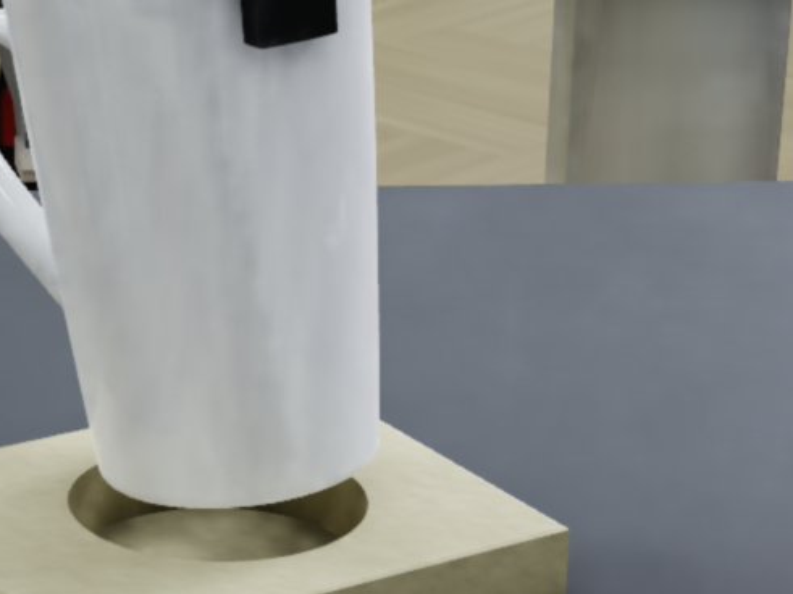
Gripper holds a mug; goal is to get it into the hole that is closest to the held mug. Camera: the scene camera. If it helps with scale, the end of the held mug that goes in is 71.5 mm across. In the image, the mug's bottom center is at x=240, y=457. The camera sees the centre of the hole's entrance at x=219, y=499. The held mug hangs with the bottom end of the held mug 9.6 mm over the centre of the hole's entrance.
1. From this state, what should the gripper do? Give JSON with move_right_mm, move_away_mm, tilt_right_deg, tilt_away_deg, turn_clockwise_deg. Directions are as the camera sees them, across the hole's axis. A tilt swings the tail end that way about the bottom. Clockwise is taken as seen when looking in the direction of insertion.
{"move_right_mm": -5.1, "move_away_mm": -3.5, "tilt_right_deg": 7, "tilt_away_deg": -2, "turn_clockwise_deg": 0}
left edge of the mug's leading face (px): x=99, y=470
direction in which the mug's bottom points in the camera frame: [0.07, 0.91, 0.40]
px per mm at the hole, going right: 4.1
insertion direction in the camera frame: [-0.05, 0.90, 0.43]
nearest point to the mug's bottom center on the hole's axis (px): x=219, y=462
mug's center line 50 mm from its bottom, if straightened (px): x=243, y=262
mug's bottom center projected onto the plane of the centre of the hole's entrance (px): x=240, y=493
